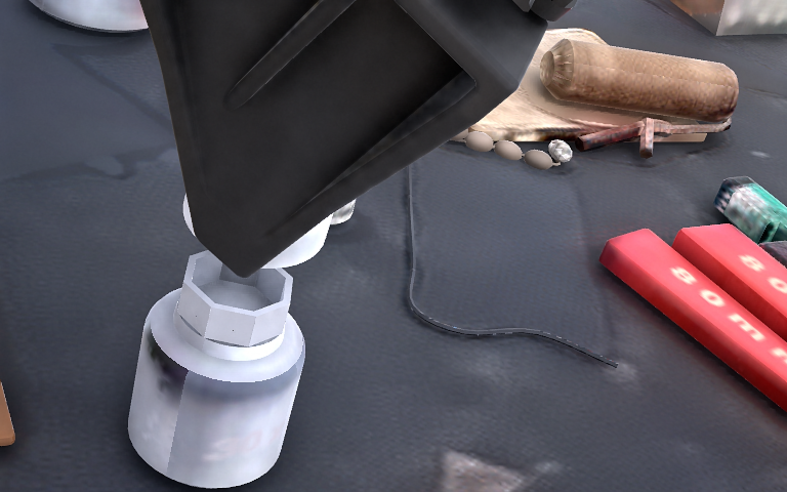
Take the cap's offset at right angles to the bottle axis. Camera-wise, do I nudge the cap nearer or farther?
nearer

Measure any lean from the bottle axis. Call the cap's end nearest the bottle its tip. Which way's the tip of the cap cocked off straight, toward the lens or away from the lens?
Away

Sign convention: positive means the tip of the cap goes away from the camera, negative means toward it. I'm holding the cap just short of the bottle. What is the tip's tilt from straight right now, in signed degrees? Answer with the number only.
6.0

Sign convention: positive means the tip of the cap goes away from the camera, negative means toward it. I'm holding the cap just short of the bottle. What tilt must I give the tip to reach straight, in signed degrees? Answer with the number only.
-6.0
